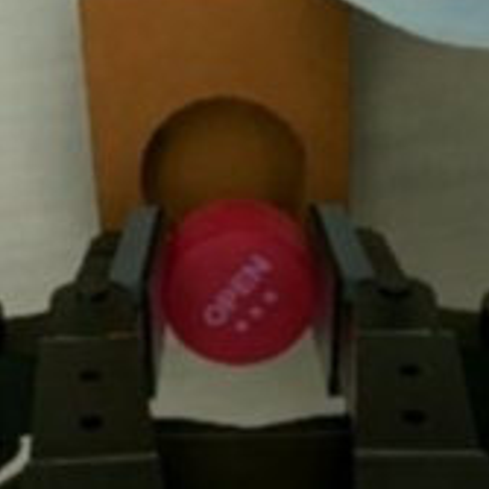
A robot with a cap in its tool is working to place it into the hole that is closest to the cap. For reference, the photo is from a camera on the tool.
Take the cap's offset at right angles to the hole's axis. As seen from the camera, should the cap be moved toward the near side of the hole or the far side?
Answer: near
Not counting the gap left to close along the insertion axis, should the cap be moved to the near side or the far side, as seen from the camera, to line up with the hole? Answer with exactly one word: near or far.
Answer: near
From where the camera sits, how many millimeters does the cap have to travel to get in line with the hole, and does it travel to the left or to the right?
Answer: 2 mm, to the left
